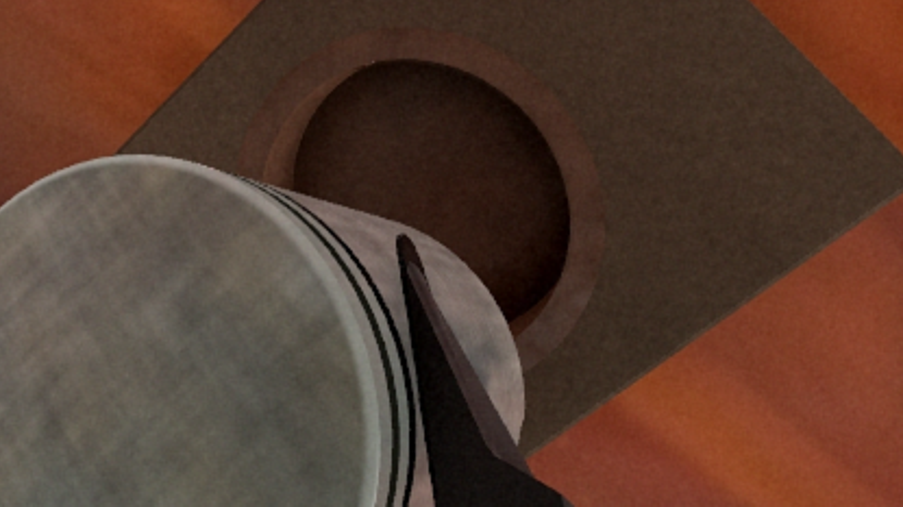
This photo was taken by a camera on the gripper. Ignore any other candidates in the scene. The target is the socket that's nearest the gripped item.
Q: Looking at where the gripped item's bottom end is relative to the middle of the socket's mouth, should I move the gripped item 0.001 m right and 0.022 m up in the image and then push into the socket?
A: No. Tilt the gripped item's rear end 3° right and 17° down in the image, pivoting on its leading end. Then make that move, and push it straight in.
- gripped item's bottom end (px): [343, 392]
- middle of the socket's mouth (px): [406, 215]
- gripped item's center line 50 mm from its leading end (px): [199, 413]
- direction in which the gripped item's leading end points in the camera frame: [0.43, 0.17, 0.89]
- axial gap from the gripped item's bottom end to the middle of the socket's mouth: 0.032 m
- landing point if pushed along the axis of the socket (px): [396, 330]
